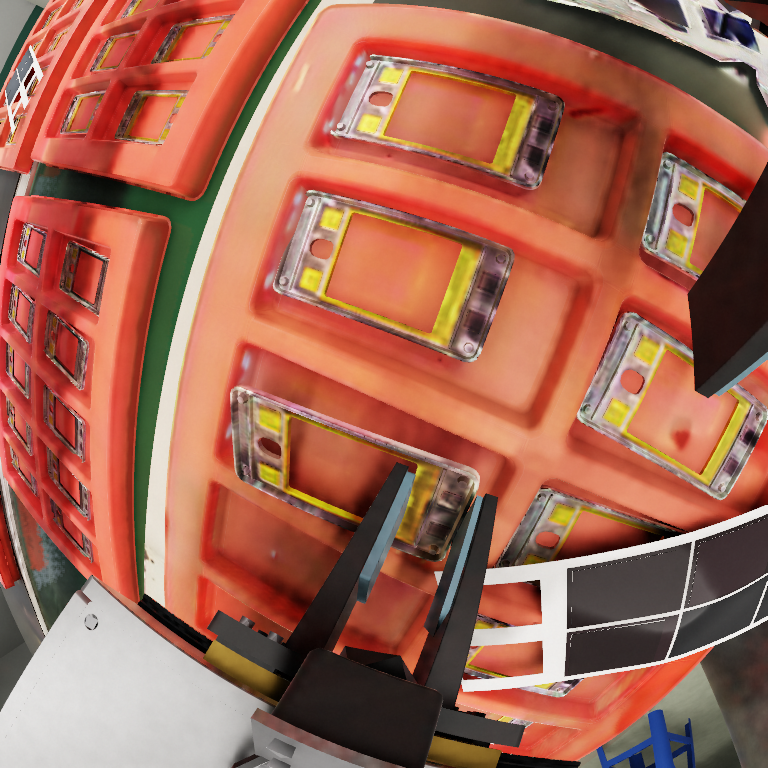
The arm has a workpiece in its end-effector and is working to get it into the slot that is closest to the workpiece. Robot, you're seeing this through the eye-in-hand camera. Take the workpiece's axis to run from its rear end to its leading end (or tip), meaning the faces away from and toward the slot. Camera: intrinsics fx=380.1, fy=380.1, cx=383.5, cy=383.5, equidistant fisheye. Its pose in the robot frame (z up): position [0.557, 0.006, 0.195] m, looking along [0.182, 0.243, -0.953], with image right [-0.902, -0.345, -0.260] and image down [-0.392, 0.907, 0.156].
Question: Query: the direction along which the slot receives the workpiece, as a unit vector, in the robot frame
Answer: [0.00, 0.00, -1.00]

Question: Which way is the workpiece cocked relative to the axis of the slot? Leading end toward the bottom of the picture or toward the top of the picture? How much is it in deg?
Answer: 15.3° up

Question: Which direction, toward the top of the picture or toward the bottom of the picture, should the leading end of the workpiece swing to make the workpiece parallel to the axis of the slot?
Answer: Down

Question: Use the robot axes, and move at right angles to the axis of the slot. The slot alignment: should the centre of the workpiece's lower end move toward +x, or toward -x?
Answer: +x

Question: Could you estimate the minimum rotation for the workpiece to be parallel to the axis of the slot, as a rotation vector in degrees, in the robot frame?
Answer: [16, 1, 0]

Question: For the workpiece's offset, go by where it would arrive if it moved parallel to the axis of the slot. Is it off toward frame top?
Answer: Yes

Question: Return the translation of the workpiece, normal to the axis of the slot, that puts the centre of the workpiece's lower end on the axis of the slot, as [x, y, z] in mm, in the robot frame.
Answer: [2.3, 4.1, 0.0]

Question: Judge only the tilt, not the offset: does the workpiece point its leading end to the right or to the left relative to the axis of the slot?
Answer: Right

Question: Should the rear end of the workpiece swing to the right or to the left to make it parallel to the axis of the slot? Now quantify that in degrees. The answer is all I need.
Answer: 4.8° right

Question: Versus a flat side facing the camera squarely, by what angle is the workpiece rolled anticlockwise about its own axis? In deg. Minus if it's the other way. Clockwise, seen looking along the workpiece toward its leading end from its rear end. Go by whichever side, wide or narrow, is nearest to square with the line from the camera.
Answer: 19.1

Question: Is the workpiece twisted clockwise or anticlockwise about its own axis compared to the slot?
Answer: Anticlockwise

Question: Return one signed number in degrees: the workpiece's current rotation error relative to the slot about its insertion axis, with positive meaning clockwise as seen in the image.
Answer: -5.3

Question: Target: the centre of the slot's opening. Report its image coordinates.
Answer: [346, 465]

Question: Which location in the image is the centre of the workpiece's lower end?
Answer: [340, 473]

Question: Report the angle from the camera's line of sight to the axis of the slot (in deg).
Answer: 29.9

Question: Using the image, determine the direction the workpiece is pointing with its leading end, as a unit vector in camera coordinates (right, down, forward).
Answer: [0.33, -0.41, 0.85]

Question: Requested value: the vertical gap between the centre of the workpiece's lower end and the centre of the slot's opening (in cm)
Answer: 1.51

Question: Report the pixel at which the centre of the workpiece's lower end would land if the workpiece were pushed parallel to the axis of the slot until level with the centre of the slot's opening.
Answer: [354, 460]

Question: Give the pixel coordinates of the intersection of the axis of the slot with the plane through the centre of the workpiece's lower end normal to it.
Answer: [332, 479]
